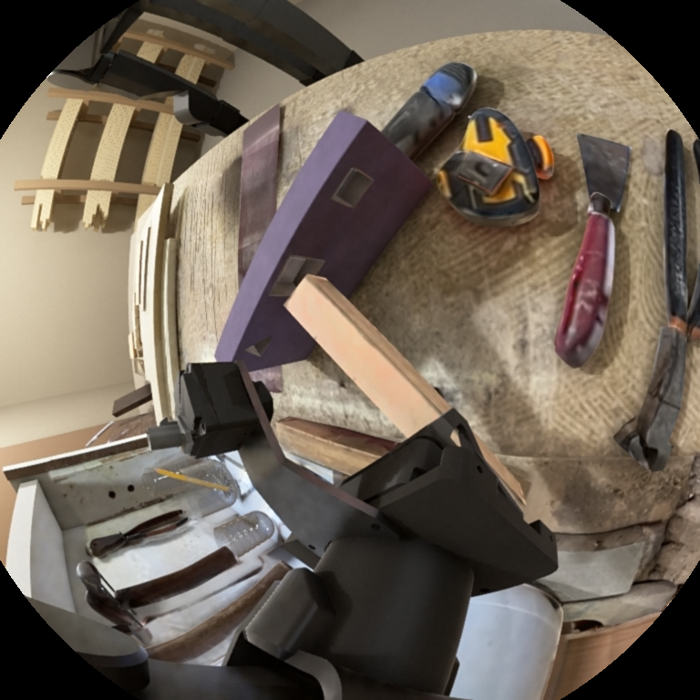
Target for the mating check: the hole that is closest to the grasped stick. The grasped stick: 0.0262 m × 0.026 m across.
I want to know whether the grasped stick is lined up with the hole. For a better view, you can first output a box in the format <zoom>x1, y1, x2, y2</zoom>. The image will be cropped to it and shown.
<zoom>230, 200, 430, 400</zoom>
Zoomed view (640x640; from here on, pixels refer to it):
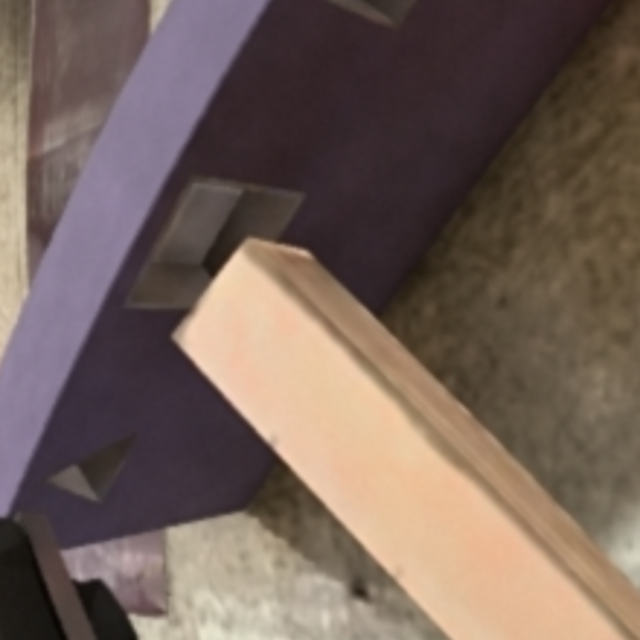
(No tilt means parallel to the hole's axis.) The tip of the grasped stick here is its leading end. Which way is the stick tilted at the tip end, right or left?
Left
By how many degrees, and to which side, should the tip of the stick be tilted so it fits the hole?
3.5° to the right
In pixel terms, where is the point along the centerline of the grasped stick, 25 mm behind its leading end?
(319, 372)
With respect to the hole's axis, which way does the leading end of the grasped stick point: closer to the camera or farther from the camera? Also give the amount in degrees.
10.1 deg closer
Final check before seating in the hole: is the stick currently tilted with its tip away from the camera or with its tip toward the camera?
It is tilted with its tip 10.1° toward the camera.
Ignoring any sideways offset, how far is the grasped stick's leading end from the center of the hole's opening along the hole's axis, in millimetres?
13.2 mm
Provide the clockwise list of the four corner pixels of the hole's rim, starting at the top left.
(194, 182), (298, 198), (233, 304), (129, 302)
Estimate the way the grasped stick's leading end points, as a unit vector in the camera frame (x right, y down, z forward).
[-0.68, -0.72, 0.16]
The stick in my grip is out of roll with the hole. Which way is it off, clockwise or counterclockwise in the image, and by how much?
Clockwise, by 11.3°.
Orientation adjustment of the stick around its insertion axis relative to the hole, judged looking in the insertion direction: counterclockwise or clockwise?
counterclockwise
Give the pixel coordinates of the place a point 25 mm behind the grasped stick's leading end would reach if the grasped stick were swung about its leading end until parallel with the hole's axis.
(308, 371)
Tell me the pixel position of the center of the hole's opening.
(215, 248)
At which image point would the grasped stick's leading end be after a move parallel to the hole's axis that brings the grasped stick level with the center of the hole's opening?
(209, 253)
